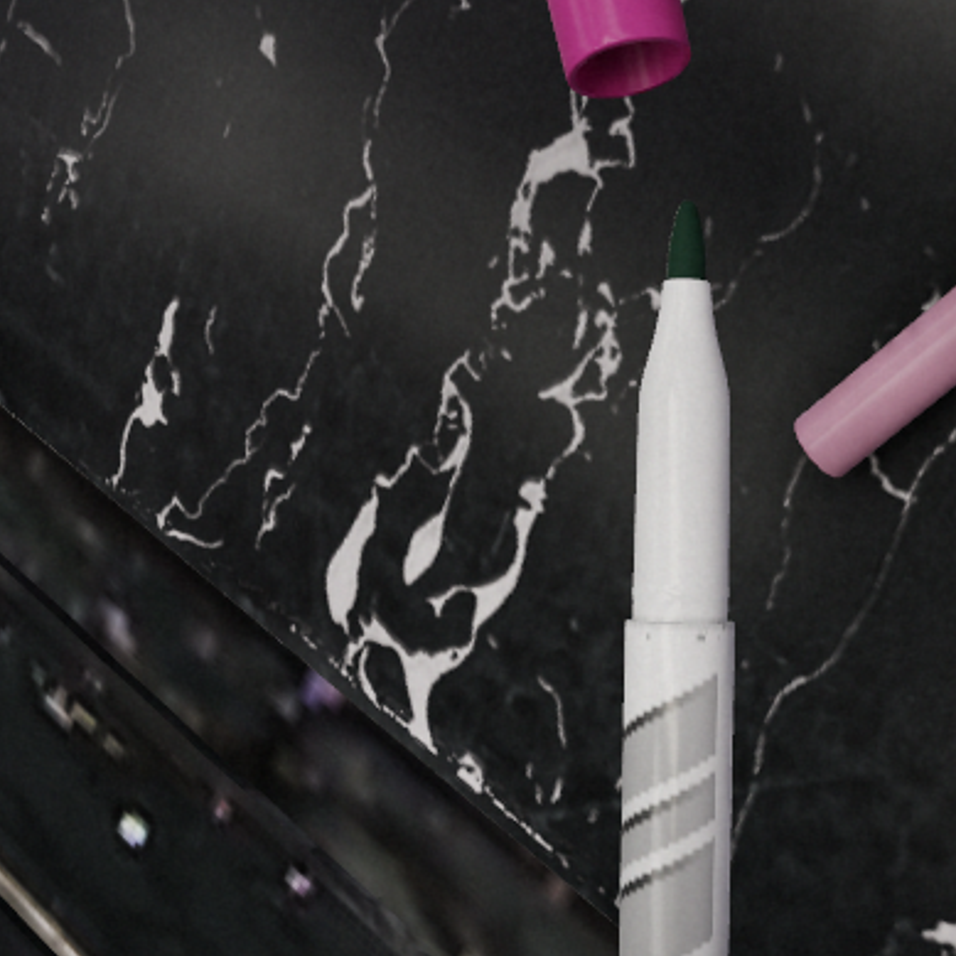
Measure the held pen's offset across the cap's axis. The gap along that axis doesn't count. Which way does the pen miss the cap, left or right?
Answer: right
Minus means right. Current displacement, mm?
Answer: -2.4 mm
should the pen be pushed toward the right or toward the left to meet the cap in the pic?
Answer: toward the left
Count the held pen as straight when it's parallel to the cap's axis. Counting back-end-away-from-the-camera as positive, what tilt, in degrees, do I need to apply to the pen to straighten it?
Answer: -7.2 degrees
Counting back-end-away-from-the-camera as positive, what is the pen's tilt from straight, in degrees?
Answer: 7.2 degrees
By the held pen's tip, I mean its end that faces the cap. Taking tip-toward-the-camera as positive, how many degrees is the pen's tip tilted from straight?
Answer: 7.2 degrees
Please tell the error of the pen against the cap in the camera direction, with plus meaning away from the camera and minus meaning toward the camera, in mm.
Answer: +2.7 mm
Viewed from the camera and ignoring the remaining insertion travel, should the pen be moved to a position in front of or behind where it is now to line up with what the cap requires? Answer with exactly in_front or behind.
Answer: in_front
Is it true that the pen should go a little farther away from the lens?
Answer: No
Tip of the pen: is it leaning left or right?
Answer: Right.
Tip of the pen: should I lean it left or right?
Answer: Left.
